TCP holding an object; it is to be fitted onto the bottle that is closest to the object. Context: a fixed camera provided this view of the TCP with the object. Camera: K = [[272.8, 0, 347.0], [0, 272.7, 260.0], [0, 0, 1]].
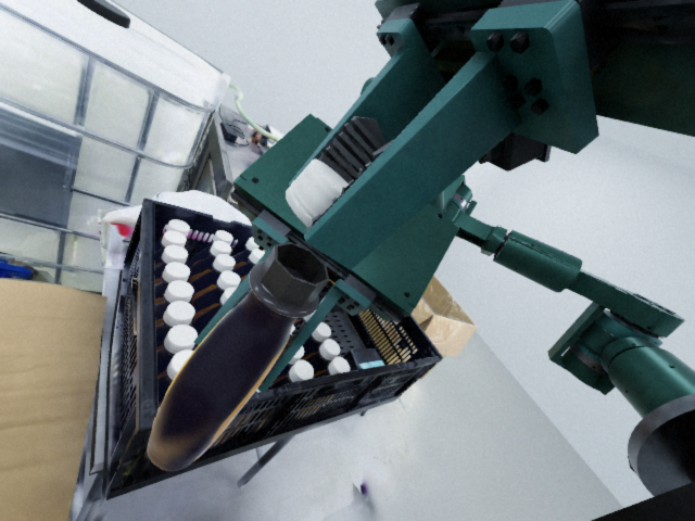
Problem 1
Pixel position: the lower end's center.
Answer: (318, 220)
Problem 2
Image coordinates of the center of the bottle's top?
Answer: (302, 262)
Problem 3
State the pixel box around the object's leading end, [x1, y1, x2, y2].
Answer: [284, 190, 348, 250]
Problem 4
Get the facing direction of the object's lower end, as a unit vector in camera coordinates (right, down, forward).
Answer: [-0.68, 0.66, 0.31]
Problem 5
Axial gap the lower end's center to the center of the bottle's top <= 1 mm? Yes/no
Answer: No
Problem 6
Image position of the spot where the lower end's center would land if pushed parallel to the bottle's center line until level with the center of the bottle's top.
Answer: (292, 259)
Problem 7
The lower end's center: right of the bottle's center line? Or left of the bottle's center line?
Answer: Left
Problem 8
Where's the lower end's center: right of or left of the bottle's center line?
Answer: Left
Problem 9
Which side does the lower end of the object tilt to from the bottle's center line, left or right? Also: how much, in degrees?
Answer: Left, 9°
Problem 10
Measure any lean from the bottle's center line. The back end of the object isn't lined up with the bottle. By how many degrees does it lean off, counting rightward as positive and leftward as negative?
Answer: +9°
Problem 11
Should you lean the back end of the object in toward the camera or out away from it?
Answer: toward
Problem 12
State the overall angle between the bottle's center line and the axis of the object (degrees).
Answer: 10°
